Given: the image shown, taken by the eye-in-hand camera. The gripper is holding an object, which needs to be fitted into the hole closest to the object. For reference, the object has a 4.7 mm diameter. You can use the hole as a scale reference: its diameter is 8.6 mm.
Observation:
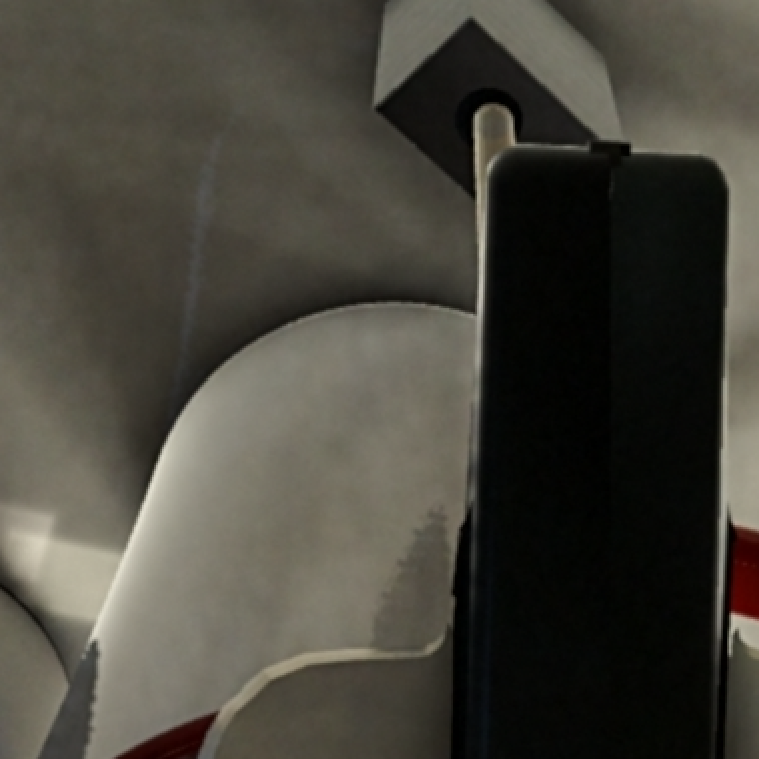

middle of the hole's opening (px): (488,120)
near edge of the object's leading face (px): (491,101)
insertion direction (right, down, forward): [-0.14, -0.32, 0.94]
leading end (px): (492,119)
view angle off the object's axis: 20°
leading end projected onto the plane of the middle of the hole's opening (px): (491,105)
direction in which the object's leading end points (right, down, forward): [-0.14, -0.33, 0.94]
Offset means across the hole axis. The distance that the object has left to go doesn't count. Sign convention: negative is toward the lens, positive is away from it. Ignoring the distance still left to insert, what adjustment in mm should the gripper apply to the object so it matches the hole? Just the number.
1.9
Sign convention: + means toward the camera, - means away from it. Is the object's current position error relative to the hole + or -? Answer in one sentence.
The error is +.
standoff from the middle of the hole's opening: 5.1 mm
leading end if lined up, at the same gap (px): (489,133)
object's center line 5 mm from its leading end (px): (493,133)
